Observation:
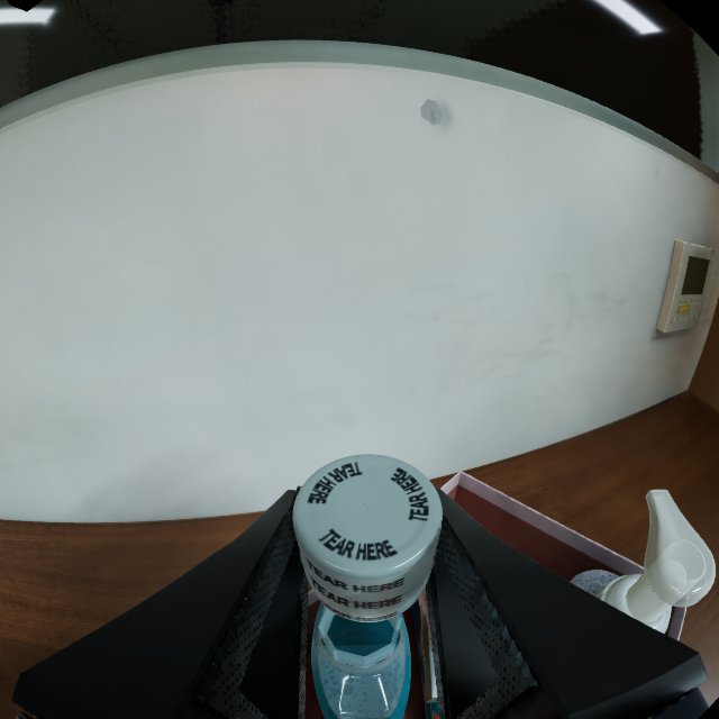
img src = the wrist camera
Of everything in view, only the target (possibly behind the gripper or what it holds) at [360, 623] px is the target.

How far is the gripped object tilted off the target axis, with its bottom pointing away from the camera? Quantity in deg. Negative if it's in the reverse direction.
6

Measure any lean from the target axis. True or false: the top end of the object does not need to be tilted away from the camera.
False

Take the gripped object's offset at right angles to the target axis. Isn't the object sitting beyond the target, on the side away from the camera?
Yes

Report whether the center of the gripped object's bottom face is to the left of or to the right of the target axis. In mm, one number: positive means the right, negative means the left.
2.2

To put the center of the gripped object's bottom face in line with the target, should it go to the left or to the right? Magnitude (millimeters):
Left, 2.2 mm

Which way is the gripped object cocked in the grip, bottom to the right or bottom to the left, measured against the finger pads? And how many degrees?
0°

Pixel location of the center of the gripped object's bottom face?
(368, 569)

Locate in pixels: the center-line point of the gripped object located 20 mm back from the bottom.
(367, 535)

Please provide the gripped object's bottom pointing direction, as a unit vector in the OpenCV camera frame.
[0.02, 0.84, 0.55]

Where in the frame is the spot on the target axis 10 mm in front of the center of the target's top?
(360, 612)

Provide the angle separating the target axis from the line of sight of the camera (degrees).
21°

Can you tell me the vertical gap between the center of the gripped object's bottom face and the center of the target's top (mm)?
26.8 mm

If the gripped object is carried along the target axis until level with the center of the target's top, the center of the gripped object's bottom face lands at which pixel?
(367, 607)

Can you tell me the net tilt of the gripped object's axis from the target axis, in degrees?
6°
